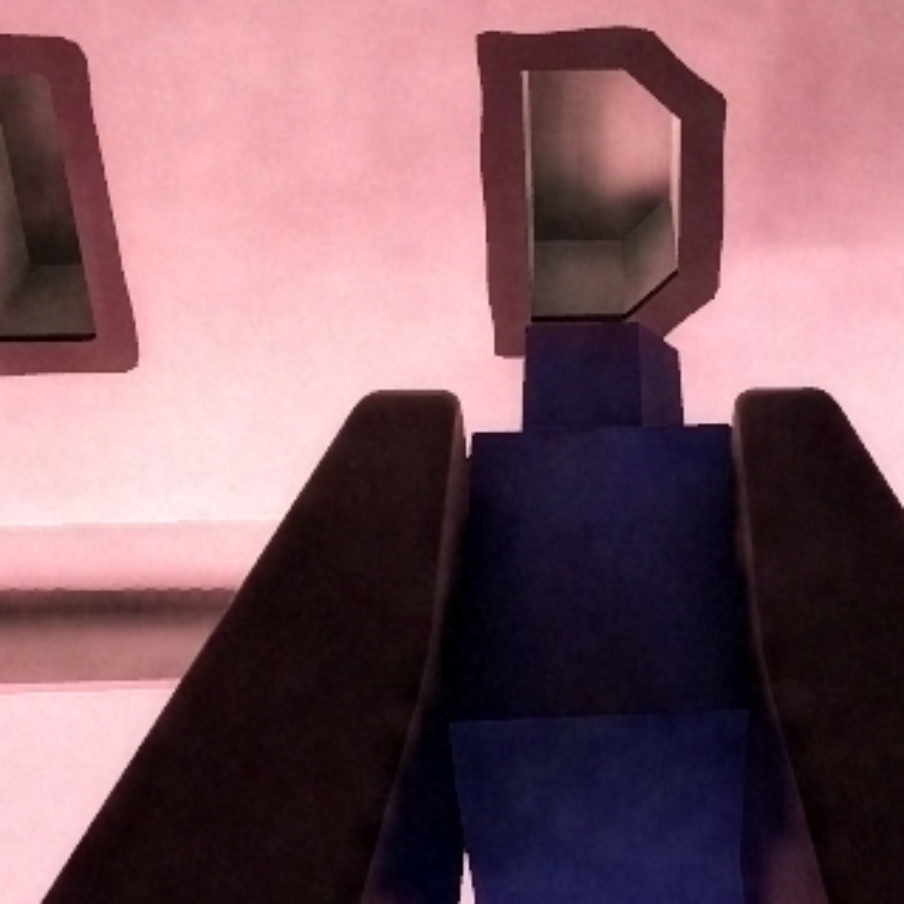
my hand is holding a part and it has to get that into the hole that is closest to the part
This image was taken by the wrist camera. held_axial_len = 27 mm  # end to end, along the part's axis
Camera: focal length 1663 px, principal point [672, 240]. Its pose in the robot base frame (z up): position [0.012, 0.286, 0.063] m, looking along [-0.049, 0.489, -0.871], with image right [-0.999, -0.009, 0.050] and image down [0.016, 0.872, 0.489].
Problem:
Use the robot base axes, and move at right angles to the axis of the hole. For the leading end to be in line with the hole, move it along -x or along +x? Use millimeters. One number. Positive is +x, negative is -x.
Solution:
0
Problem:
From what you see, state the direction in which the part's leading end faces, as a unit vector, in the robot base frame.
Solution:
[-0.01, -0.13, -0.99]
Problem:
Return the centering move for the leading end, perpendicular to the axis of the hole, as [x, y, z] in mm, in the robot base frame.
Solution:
[-0.1, -4.3, 0.0]
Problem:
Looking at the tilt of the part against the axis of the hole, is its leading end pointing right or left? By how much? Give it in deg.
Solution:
1° right
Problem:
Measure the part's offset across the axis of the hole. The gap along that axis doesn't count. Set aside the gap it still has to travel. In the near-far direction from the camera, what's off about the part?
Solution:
It's too far from the camera.
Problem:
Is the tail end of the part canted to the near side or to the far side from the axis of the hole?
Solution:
Far side
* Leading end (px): [608, 439]
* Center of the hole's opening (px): [603, 200]
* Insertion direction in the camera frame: [-0.05, -0.49, 0.87]
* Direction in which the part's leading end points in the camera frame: [-0.04, -0.60, 0.80]
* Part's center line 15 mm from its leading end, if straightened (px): [613, 626]
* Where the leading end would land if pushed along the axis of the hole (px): [603, 259]
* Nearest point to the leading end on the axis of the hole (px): [608, 374]
